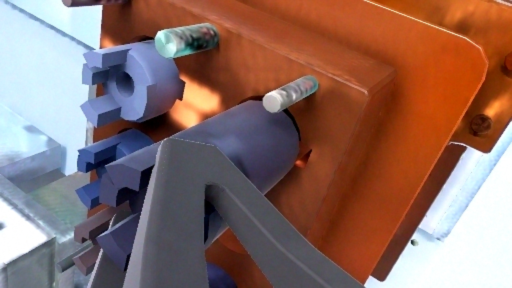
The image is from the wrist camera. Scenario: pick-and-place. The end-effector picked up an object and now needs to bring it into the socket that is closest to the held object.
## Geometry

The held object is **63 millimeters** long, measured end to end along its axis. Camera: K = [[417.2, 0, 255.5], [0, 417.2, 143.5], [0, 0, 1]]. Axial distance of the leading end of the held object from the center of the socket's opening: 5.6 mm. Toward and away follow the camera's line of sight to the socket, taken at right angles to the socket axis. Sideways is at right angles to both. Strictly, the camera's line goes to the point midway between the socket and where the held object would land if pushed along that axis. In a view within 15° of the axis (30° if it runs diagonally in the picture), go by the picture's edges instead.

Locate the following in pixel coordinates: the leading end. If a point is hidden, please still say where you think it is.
(261, 141)
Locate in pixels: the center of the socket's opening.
(268, 136)
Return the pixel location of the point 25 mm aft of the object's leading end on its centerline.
(223, 166)
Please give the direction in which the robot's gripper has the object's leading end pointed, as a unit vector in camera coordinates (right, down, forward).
[0.46, -0.31, 0.83]
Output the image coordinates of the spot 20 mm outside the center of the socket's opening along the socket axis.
(238, 156)
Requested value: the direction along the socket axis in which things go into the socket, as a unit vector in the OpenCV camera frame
[0.51, -0.33, 0.80]
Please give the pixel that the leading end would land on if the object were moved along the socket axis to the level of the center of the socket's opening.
(269, 135)
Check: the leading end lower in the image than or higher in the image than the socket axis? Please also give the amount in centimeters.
0.0 cm
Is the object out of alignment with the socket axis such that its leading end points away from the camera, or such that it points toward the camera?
Away
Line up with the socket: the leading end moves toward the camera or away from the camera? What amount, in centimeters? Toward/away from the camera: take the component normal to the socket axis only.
Away, 0.1 cm
